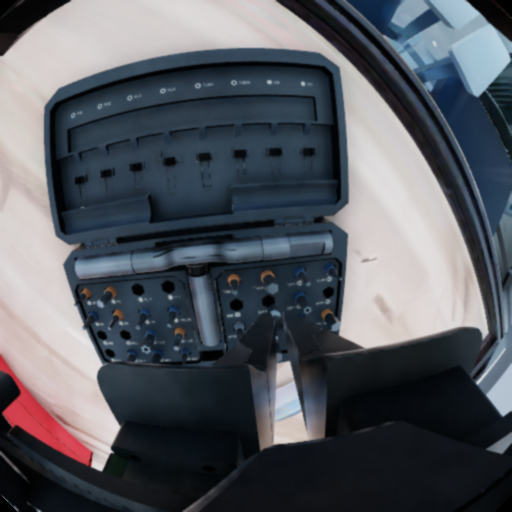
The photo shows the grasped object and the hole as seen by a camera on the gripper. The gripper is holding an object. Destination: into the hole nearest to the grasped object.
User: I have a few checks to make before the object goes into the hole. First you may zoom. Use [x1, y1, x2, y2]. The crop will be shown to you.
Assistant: [220, 260, 320, 360]
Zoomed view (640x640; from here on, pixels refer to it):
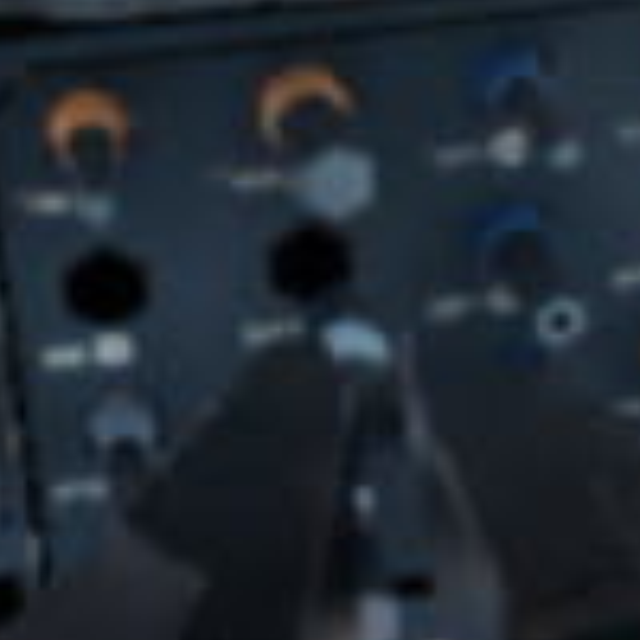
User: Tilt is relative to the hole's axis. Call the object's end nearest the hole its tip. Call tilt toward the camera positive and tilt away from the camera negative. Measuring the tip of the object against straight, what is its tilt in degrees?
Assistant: -16°
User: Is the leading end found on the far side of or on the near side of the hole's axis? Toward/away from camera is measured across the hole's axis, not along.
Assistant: near side
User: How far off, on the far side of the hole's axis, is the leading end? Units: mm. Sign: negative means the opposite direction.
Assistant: -3
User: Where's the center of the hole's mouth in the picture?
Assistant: [311, 264]
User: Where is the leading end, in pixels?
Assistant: [337, 324]
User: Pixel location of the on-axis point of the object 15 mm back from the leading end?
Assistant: [355, 387]
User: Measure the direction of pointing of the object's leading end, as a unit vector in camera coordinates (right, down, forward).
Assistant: [-0.02, -0.07, 1.00]
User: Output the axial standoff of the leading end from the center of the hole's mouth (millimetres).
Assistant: 15 mm
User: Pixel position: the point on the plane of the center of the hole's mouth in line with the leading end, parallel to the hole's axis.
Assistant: [303, 233]
